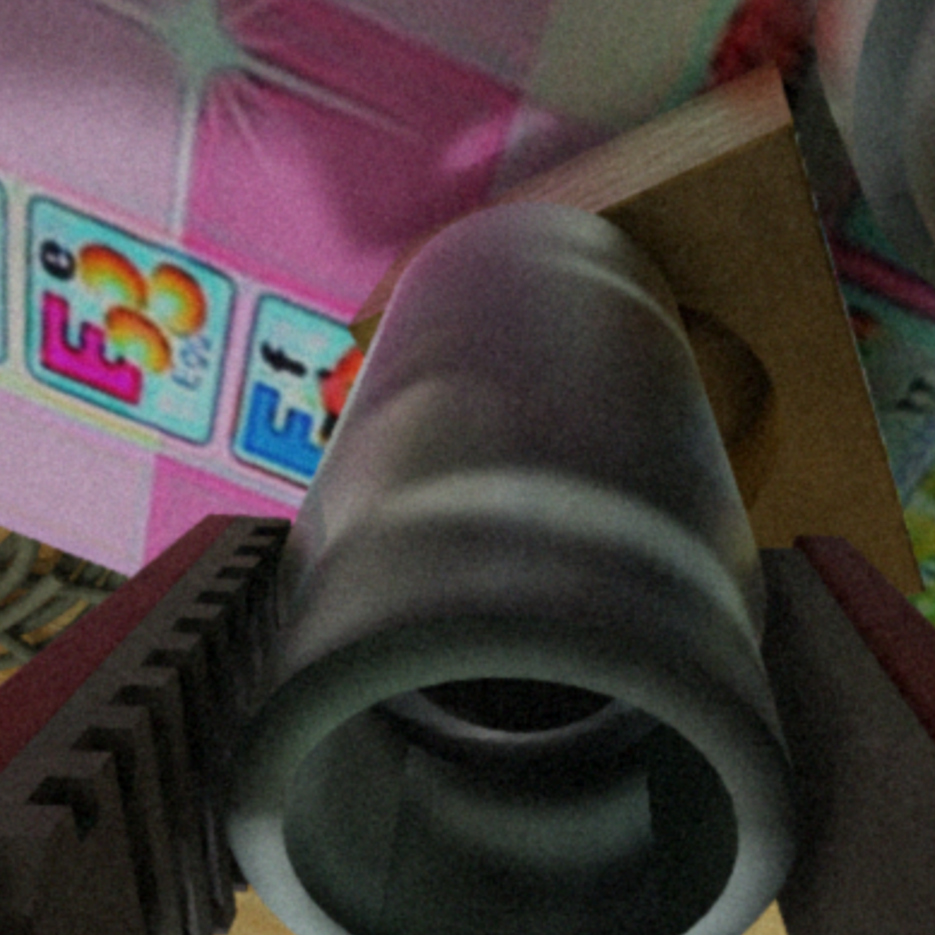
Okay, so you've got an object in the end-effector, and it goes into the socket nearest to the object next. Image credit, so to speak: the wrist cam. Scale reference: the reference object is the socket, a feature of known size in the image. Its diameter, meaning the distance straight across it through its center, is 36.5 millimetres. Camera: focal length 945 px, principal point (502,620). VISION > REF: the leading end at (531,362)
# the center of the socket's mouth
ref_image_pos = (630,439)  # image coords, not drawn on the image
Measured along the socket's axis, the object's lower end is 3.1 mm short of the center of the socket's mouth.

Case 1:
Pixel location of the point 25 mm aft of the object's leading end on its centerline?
(526,458)

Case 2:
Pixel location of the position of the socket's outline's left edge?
(489,409)

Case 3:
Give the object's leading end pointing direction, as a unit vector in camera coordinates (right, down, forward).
[0.04, -0.59, 0.80]

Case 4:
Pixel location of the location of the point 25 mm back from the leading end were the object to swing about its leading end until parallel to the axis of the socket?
(494,472)

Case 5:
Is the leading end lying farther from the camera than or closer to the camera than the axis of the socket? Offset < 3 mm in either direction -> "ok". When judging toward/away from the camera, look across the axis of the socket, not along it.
closer

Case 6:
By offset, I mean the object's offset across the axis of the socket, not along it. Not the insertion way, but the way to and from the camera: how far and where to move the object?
9.0 mm farther from the camera

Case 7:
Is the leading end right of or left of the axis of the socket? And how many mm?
14.0 mm left

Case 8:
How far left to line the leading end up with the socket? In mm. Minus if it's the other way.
-14.0

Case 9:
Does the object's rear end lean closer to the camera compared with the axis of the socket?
yes

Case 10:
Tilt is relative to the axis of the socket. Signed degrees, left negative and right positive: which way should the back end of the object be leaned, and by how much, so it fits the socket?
-7°

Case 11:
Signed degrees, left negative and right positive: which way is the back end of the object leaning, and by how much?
+7°
